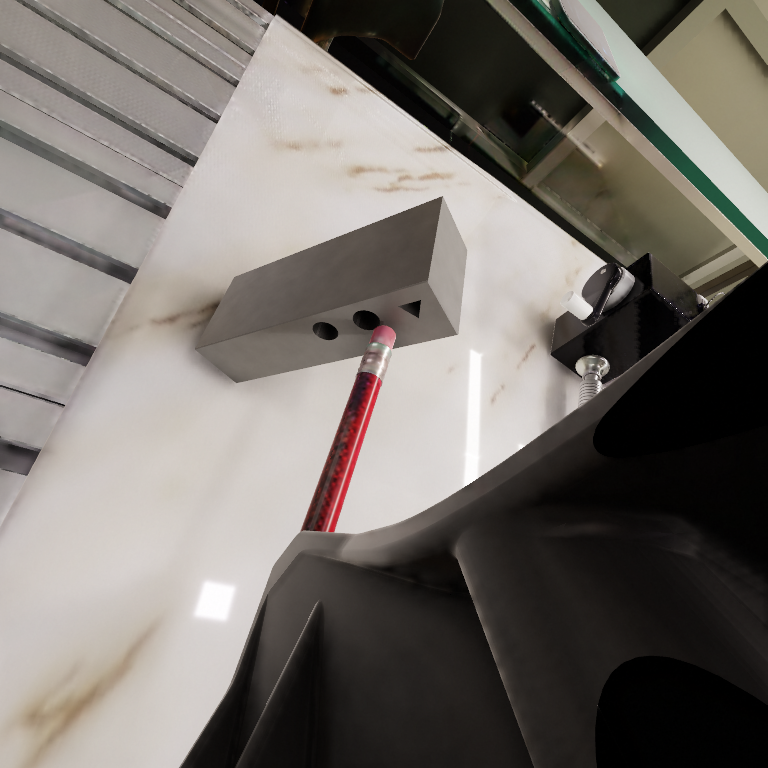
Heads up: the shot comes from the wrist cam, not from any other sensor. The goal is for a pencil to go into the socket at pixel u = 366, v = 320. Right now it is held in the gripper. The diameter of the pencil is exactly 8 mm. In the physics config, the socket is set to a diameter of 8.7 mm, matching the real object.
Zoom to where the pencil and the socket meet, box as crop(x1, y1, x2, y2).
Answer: crop(290, 280, 450, 440)
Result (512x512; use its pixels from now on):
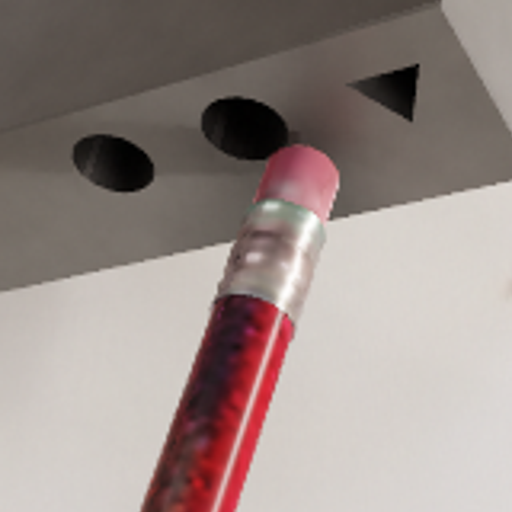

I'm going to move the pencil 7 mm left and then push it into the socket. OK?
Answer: Not yet. Tilt the pencil's back end 4 degrees right, pivoting on its leading end. Then make that move, and guide it straight in.

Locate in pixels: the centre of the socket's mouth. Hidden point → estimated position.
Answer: (244, 129)

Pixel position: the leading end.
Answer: (305, 166)

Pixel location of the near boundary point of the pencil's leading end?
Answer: (312, 141)

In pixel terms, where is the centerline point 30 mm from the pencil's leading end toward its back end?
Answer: (218, 420)

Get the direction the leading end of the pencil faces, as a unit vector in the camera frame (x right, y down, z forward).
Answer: [0.25, -0.79, 0.57]

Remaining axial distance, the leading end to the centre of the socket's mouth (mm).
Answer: 2 mm

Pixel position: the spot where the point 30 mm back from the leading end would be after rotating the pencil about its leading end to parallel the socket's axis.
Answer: (244, 427)

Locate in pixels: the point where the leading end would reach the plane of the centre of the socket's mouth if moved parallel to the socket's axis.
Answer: (309, 148)

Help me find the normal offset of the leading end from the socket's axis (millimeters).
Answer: 7 mm
